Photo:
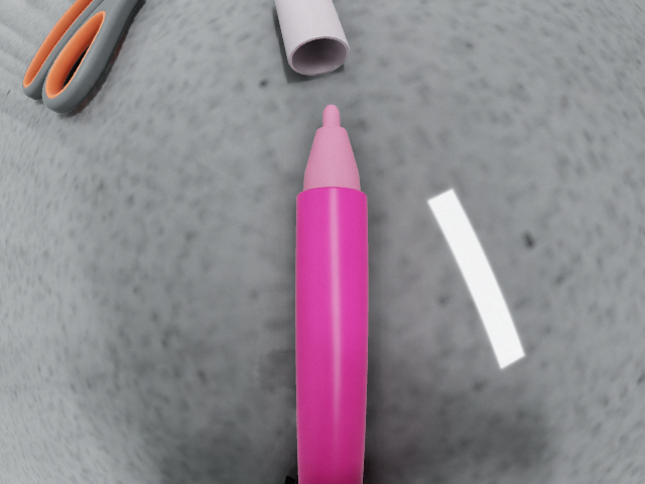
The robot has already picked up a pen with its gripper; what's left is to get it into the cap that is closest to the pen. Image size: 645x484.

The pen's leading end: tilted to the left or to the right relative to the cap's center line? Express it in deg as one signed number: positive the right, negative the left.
12.0
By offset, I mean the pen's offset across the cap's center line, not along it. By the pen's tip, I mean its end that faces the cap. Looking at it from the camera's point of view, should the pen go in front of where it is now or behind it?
front
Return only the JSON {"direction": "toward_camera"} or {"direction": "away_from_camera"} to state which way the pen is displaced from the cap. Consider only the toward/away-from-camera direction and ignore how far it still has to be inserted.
{"direction": "away_from_camera"}
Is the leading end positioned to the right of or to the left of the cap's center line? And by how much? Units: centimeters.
0.05 cm left
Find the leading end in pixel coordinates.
(331, 107)
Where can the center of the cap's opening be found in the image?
(319, 57)
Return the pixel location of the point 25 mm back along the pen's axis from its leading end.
(331, 206)
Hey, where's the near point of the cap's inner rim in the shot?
(314, 39)
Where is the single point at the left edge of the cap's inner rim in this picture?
(292, 64)
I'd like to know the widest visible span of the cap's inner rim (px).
56
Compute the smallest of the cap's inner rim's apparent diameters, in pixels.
34
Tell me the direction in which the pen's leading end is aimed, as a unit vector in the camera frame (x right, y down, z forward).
[0.00, -0.99, 0.11]
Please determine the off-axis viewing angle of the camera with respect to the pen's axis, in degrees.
59.7
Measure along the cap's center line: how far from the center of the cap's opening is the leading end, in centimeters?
1.51 cm
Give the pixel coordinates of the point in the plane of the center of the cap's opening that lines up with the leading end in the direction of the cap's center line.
(318, 61)
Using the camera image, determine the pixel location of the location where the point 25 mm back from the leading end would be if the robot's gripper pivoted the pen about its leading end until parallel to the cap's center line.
(355, 203)
